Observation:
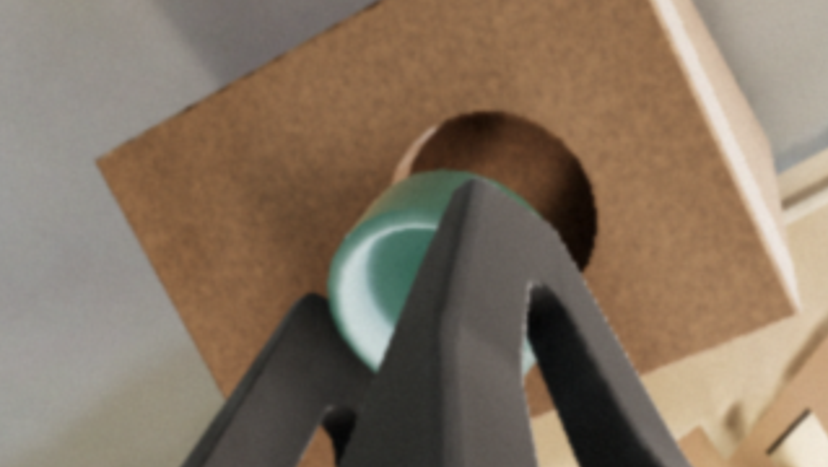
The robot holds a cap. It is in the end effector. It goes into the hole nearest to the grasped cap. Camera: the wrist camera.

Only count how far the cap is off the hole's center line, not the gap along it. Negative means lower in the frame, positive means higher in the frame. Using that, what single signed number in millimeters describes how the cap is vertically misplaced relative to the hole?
-4.7 mm

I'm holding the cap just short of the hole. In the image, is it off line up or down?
down

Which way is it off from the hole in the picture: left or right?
Left

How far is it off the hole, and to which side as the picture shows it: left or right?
2.1 mm to the left

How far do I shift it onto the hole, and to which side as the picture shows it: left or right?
2.1 mm to the right

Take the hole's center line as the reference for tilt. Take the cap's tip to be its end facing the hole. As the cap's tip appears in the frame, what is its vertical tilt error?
Tip tilted up
